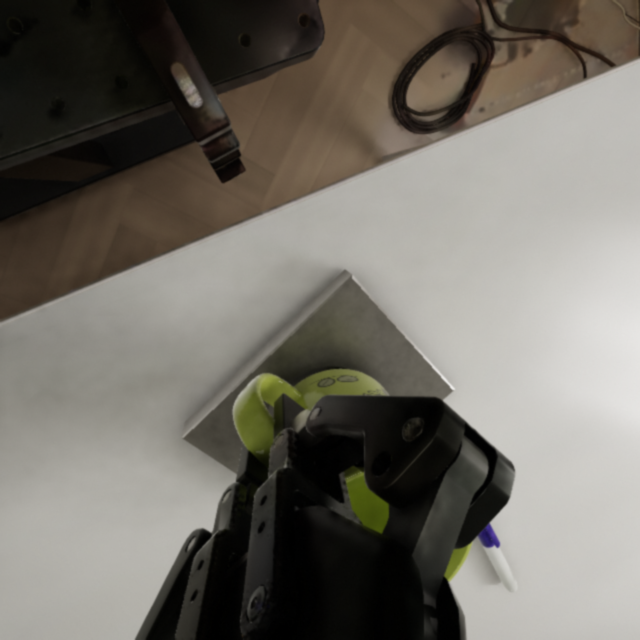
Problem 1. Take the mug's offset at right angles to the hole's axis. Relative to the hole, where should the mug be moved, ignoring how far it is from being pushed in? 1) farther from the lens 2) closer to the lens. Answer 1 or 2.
1

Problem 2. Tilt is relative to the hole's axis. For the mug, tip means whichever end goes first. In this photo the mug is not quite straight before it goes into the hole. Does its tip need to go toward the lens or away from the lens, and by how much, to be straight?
Toward the lens, 3°

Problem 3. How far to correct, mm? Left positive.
4.9 mm

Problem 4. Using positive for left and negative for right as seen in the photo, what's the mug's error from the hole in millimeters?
-4.9 mm

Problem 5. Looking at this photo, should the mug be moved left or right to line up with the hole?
It should be moved left.
